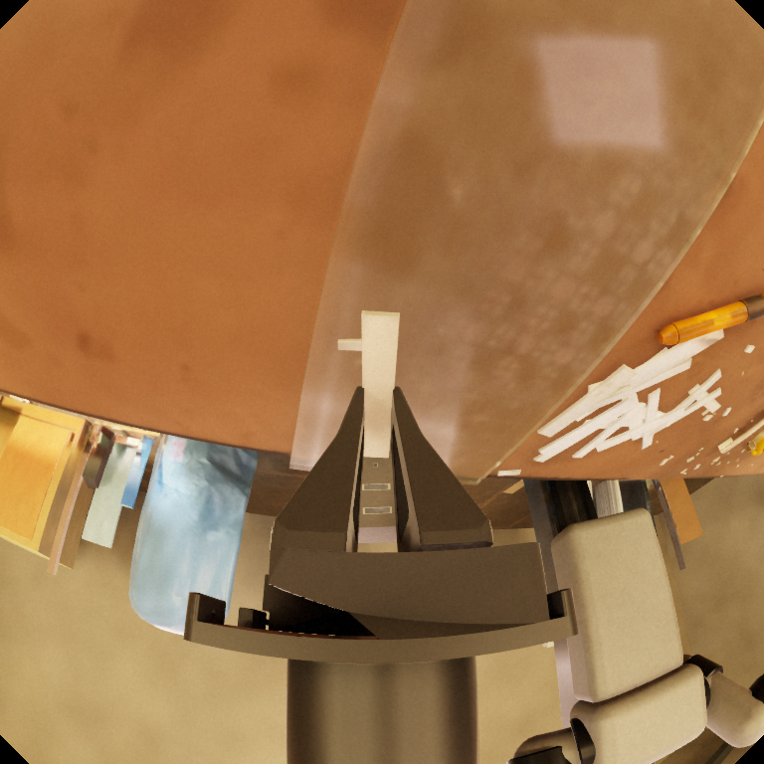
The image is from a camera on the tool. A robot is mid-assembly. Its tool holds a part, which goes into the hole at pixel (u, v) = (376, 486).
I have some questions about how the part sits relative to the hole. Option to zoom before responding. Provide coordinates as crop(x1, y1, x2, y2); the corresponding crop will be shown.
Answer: crop(300, 390, 420, 510)
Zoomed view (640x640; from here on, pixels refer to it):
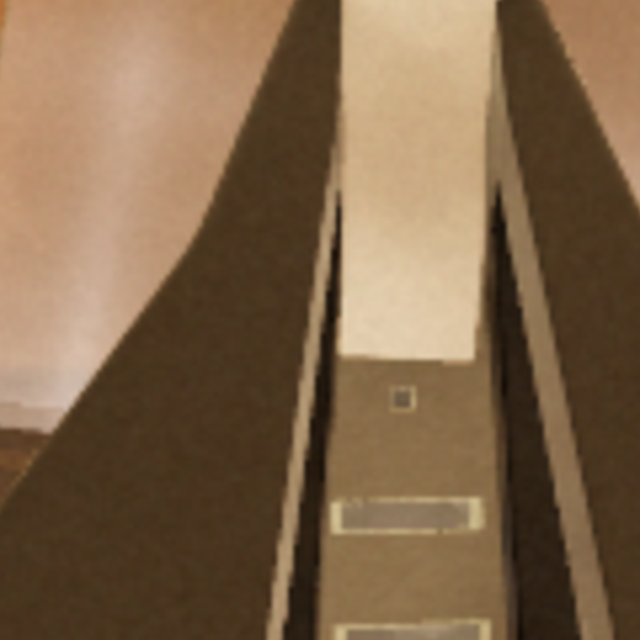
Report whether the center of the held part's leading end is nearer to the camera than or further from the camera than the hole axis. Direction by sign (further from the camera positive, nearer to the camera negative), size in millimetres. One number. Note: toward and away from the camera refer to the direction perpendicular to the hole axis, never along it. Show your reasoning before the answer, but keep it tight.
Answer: Leading end at (407, 349), hole at (406, 515)
Gap along the axis ≈ 26.1 mm
Pushed straight in, it lands at (407, 465)
Its miss has a component of 50.1 px further from the camera
Scale that way ≈ 8.37 px/mm
Offset = 50.1 / 8.37 = 6.0 mm
Answer: 6.0
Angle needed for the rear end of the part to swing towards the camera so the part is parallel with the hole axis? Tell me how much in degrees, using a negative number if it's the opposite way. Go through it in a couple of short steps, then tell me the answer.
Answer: If it were straight, the part would be seen about 29° from end-on
It's seen about 34° from end-on
Its rear end leans 34 - 29 = 5° further from the camera, so its leading end points nearer to the camera
Answer: 5
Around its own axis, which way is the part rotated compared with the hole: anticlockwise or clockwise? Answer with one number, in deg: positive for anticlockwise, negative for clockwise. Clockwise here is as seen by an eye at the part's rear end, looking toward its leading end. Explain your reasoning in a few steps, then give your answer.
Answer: Across its leading end, its midline runs from (339, 344) to (474, 352)
Matched to the hole, that would run from (339, 350) to (474, 346)
So it's rolled about 6° clockwise
Answer: -6
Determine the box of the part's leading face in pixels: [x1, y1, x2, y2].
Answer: [338, 333, 475, 364]
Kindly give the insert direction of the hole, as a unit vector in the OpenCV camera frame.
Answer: [-0.01, 0.65, 0.76]
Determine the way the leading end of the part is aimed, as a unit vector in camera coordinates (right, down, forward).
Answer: [-0.02, 0.72, 0.70]
